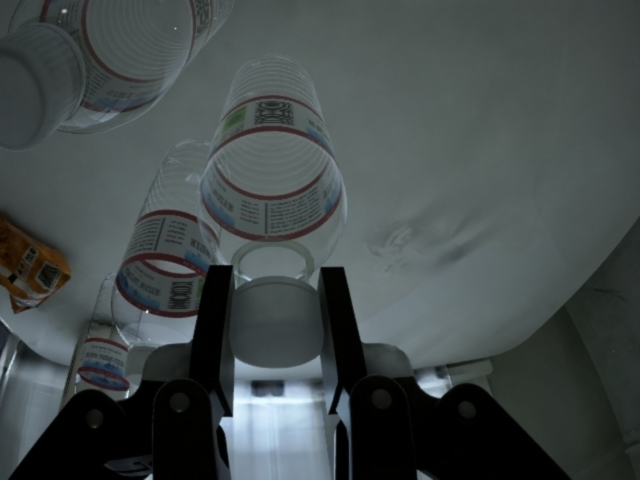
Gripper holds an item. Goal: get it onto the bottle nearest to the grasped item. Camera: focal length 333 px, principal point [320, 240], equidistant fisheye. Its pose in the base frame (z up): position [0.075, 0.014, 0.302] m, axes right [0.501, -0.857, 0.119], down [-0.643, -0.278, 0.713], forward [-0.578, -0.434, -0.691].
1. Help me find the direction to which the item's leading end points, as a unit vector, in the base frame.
[-0.07, -0.05, -1.00]

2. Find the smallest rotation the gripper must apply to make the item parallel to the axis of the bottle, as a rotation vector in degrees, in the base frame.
[3, -4, 0]

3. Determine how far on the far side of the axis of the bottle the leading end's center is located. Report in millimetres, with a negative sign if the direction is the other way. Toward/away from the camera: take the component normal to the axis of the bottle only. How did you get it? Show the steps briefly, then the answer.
Leading end at [275, 307], bottle at [272, 269]
Gap along the axis ≈ 19.0 mm
Pushed straight on, it lands at [273, 260]
Its miss has a component of 9.6 px toward the camera
Scale that way ≈ 1.87 px/mm
Offset = 9.6 / 1.87 = 5.1 mm
Answer: -5.1

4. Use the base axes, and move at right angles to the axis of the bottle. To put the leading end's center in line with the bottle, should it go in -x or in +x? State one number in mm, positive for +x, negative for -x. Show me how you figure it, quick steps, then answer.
Move right ≈ -0.4 mm, along [0.43, -0.90, 0.00]
Move away from the camera ≈ 5.1 mm, along [-0.90, -0.43, 0.00]
x: -0.4 × 0.43 + 5.1 × -0.9 = -4.8 mm
Answer: -4.8

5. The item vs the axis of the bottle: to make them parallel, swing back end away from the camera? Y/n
yes

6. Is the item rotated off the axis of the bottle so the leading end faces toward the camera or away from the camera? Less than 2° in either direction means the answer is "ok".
away

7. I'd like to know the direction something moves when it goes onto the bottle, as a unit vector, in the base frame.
[0.00, 0.00, -1.00]

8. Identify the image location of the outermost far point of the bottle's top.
[273, 294]

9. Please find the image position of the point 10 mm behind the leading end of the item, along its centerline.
[276, 334]

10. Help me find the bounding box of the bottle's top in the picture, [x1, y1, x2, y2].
[230, 240, 314, 294]

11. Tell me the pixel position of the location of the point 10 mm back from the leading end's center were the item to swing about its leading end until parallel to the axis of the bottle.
[277, 336]

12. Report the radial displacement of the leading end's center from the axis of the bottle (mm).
5.2
